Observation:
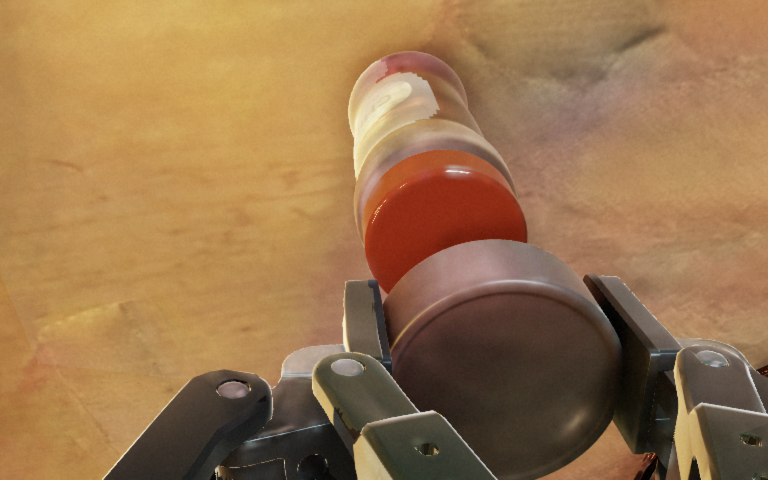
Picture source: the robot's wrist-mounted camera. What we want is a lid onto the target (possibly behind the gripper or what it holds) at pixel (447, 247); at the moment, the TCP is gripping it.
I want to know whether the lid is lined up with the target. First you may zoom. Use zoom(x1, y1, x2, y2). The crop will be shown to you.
zoom(220, 30, 670, 480)
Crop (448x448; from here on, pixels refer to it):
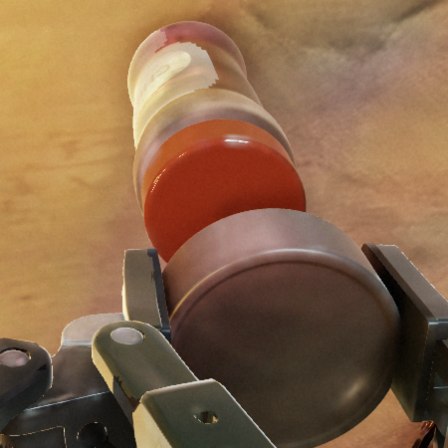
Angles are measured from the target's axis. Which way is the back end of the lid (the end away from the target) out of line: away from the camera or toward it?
Toward it
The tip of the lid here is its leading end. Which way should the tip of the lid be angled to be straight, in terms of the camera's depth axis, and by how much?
Toward the camera, 3.8°
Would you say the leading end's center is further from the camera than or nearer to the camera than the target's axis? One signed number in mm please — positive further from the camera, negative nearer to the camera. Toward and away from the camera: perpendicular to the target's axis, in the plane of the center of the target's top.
9
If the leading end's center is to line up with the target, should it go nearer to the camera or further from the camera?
nearer
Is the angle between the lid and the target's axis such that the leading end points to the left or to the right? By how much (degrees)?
left, 1.6°
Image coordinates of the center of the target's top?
[226, 216]
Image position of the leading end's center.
[263, 309]
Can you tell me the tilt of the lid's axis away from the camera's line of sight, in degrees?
34.4°
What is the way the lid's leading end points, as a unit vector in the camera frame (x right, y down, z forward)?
[-0.07, -0.42, 0.91]
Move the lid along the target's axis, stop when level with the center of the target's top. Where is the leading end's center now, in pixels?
[243, 243]
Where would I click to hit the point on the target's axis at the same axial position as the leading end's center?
[243, 279]
